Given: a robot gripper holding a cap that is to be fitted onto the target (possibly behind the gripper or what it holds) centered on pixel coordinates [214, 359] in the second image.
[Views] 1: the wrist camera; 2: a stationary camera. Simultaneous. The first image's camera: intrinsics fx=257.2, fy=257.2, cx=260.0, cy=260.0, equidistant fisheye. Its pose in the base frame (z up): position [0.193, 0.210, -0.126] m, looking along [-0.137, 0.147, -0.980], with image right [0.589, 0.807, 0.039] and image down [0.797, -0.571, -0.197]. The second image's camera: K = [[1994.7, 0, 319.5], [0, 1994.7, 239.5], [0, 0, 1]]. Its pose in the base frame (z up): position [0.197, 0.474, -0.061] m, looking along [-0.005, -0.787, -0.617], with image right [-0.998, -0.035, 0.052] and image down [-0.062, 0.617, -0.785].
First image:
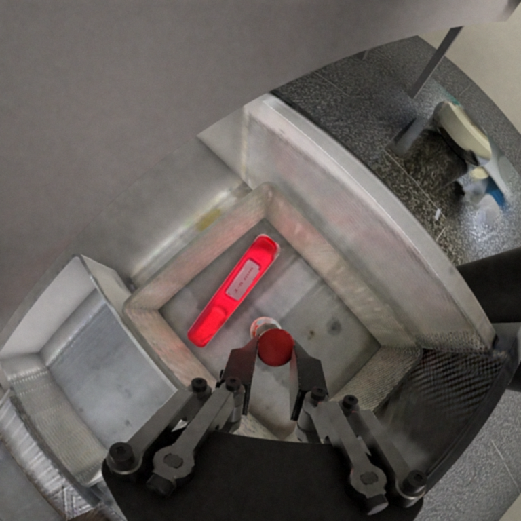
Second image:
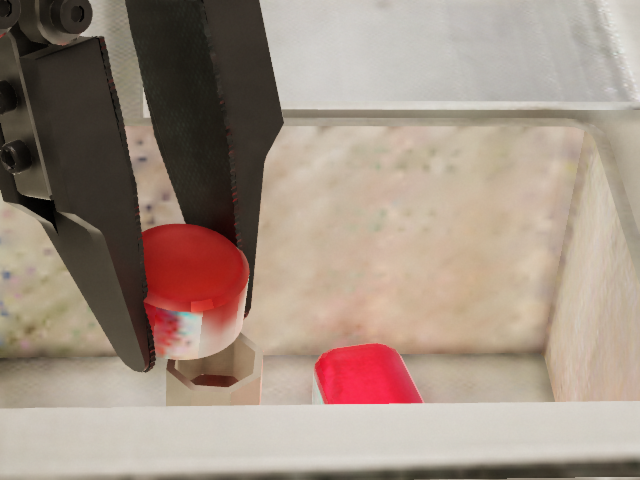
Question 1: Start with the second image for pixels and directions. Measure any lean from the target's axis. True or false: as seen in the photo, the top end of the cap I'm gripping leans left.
False

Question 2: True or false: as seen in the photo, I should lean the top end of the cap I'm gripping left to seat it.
True

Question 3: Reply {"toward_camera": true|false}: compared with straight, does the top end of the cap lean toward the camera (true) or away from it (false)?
{"toward_camera": true}

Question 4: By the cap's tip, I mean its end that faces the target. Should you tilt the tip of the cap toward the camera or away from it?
toward

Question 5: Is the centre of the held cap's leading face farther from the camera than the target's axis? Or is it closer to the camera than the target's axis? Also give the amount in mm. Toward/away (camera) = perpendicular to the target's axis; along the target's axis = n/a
farther, 1.6 mm

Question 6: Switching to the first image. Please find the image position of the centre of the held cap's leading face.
(274, 346)

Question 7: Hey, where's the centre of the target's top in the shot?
(268, 335)

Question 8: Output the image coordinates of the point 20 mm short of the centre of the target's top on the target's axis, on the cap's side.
(270, 339)

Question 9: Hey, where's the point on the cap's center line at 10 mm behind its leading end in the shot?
(275, 347)

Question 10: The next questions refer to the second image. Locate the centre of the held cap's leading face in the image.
(177, 317)

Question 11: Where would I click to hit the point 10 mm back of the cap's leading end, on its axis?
(181, 274)

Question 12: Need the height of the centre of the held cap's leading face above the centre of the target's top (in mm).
8.4 mm

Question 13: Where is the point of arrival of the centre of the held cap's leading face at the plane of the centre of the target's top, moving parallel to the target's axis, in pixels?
(177, 353)

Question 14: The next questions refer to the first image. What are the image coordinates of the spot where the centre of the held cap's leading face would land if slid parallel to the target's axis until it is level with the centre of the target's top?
(273, 344)
